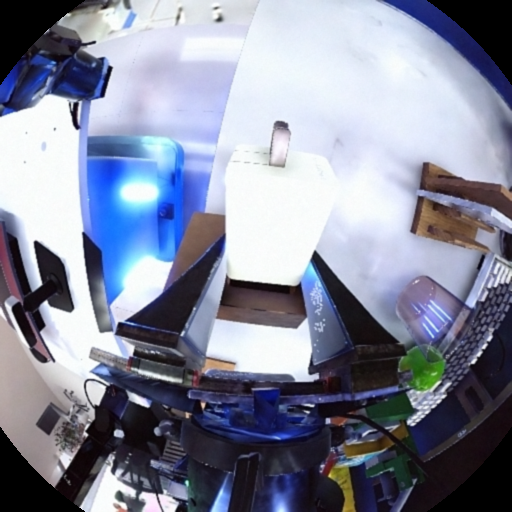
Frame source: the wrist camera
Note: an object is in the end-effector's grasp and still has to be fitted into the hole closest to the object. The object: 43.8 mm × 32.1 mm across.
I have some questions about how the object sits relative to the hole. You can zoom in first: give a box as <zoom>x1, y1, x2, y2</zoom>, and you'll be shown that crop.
<zoom>130, 130, 380, 380</zoom>
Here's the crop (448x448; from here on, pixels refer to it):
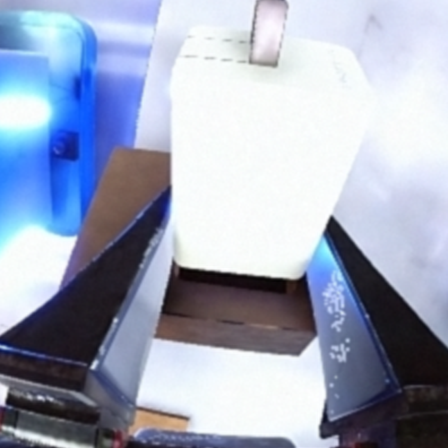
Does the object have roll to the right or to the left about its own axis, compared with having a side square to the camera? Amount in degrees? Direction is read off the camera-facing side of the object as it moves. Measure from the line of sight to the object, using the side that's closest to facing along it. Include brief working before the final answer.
Across its leading end, its midline runs from [178, 228] to [303, 242]
Square to the camera, that would run from [179, 223] to [303, 247]
So it's rolled about 6° to the right
Answer: right, 6°
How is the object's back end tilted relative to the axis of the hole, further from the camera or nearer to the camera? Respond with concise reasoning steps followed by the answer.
If it were straight, the object would be seen about 35° from end-on
It's seen about 40° from end-on
Its back end leans 40 - 35 = 5° further from the camera, so its leading end points nearer to the camera
Answer: further
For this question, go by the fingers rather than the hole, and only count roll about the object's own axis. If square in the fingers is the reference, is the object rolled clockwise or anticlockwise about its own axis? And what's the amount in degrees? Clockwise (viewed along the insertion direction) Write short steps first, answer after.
Across its leading end, its midline runs from [178, 228] to [303, 242]
Square in the fingers, that would run from [178, 229] to [302, 241]
So it's rolled about 1° clockwise
Answer: clockwise, 1°
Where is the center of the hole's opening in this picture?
[238, 248]
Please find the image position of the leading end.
[241, 235]
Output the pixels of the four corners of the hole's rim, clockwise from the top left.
[187, 206], [296, 222], [296, 295], [172, 278]
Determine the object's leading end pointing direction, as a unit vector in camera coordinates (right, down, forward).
[-0.09, 0.65, 0.75]
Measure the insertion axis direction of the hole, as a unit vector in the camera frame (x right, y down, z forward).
[-0.09, 0.59, 0.80]
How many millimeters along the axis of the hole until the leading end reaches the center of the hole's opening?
11.6 mm
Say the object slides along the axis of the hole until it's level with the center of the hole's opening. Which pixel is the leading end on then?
[237, 253]
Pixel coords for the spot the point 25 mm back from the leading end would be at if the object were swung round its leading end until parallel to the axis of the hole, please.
[251, 187]
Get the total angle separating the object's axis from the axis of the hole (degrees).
5°
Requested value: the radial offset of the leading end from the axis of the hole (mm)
2.1 mm
